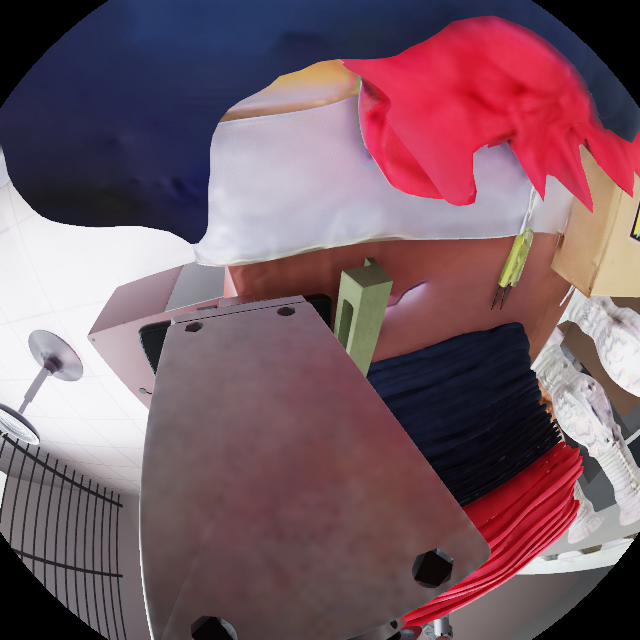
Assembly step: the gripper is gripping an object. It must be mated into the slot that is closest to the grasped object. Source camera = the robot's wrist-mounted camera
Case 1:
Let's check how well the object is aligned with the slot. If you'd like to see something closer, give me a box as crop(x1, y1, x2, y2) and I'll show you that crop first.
crop(120, 170, 470, 520)
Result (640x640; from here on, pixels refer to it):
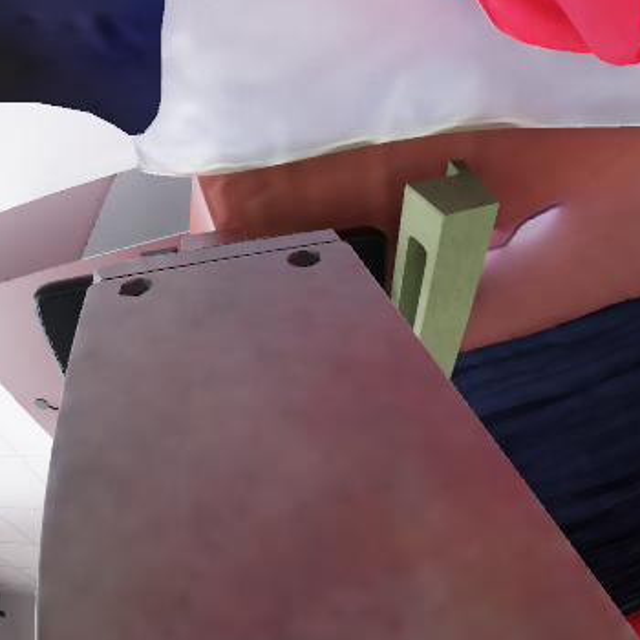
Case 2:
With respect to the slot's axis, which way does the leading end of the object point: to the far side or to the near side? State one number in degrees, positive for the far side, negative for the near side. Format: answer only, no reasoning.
-6.1
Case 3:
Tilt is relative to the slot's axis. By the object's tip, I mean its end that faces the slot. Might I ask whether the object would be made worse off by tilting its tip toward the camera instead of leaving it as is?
Yes
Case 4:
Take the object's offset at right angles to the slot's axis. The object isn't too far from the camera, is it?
Yes, it is.
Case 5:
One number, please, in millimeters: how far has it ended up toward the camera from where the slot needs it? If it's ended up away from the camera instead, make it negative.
-7.3 mm
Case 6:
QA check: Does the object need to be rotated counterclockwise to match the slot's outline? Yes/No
No
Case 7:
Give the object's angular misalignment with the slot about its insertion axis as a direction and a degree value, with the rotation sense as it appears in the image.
anticlockwise 9.1 deg
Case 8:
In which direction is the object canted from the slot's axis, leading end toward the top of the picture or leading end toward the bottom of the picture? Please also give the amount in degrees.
5.8° down
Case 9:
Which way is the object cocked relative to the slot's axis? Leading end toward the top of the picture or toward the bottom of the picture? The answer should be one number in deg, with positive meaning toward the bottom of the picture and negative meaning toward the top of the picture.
5.8
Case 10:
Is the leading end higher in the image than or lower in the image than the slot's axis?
higher
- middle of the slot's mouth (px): (406, 311)
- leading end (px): (385, 296)
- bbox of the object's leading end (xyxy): [380, 229, 390, 355]
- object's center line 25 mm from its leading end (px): (329, 308)
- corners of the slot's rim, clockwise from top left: (409, 232), (428, 250), (403, 376), (389, 358)
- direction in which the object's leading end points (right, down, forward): [0.93, -0.18, 0.31]
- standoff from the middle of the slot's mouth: 3.6 mm
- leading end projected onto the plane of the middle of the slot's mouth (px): (392, 294)
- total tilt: 8.5°
